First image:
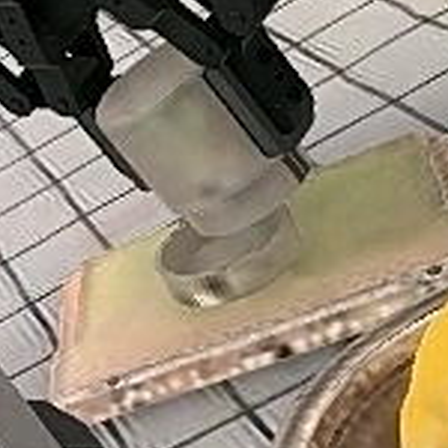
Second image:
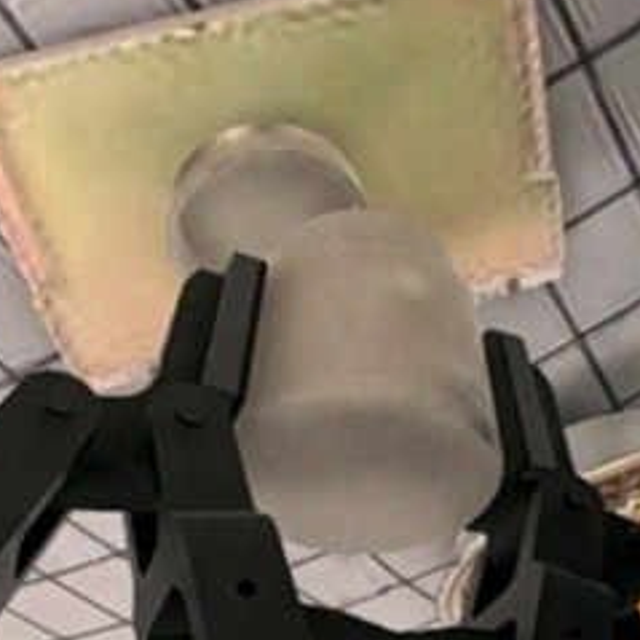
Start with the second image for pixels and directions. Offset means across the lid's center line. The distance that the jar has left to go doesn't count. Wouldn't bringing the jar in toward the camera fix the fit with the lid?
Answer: Yes
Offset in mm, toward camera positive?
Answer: -7.0 mm
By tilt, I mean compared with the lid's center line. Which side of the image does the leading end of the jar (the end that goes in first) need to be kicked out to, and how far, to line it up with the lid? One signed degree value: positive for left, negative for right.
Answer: 10°
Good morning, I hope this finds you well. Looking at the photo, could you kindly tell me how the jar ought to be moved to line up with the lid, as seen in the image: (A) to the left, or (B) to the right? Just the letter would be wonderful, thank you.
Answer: A
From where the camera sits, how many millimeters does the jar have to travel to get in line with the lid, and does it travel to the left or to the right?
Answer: 17.5 mm, to the left
